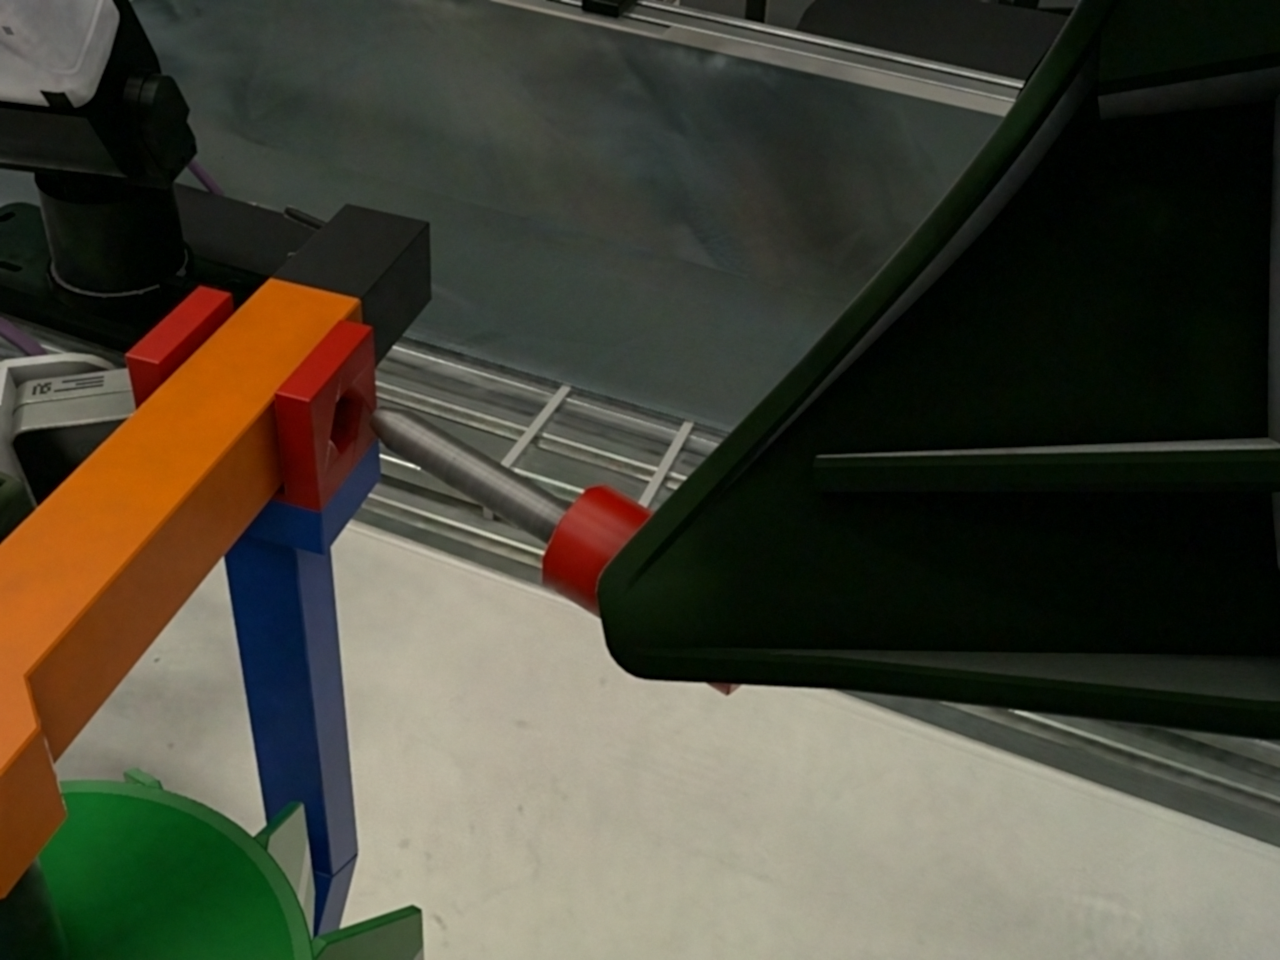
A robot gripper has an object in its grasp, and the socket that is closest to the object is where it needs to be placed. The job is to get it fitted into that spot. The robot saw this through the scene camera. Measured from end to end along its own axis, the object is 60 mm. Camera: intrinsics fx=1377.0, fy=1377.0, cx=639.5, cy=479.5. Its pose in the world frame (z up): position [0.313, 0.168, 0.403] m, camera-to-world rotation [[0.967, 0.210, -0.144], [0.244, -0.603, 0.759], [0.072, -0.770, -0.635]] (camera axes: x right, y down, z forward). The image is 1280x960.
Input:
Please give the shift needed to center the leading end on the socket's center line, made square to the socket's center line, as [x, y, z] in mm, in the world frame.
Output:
[-0.2, -4.5, 2.1]
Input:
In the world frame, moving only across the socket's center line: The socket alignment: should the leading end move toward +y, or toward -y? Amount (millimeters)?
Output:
4 mm -y
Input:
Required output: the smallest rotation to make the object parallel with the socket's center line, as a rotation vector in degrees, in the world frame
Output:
[0, -8, 14]
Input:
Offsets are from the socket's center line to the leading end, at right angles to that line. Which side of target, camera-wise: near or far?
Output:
Far.
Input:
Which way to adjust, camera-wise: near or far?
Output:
Near.
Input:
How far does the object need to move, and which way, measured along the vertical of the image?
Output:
1 mm toward the bottom
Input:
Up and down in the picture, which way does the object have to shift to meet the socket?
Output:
Down
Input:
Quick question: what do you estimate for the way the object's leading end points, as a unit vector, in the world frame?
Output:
[-0.95, 0.29, 0.14]
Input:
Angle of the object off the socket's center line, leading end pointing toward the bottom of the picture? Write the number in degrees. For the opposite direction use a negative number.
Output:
-14.9
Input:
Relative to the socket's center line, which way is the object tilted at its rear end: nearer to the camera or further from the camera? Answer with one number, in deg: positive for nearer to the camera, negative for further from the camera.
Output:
5.8
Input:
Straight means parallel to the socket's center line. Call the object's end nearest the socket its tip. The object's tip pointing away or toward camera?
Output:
away
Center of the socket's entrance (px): (346, 418)
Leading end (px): (375, 416)
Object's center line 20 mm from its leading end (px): (496, 487)
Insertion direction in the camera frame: [-0.95, -0.24, 0.18]
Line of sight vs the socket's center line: 67.6°
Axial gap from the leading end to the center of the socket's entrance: 2 mm
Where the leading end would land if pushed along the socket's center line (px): (362, 412)
